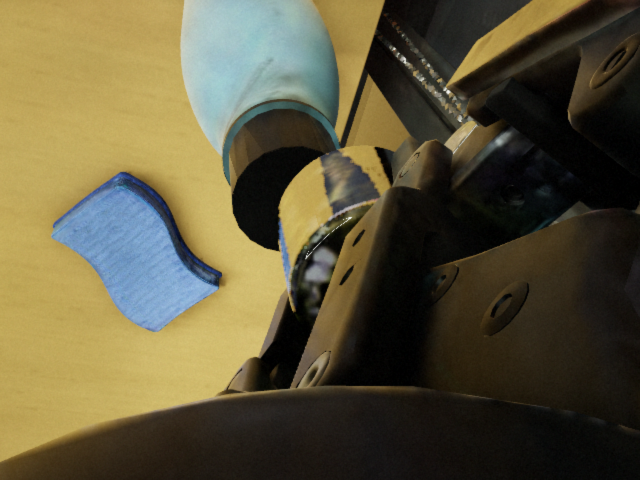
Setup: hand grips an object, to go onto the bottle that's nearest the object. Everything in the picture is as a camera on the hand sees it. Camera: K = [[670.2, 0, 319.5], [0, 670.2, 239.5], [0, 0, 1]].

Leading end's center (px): x=355, y=219
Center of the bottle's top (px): x=292, y=201
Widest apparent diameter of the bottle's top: 121 px
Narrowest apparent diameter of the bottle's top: 106 px
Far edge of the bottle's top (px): x=309, y=250
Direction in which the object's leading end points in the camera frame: [-0.15, -0.50, 0.85]
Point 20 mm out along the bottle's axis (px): x=301, y=238
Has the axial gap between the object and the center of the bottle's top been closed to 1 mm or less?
No
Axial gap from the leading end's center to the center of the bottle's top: 26 mm
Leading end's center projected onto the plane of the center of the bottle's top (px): x=337, y=174
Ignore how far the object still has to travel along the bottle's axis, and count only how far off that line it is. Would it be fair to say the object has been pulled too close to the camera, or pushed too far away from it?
pulled
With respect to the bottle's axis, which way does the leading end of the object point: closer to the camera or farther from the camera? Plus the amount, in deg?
Farther, 0.8°
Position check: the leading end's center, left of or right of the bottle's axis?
Right
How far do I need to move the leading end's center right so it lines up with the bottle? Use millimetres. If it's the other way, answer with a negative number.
-14
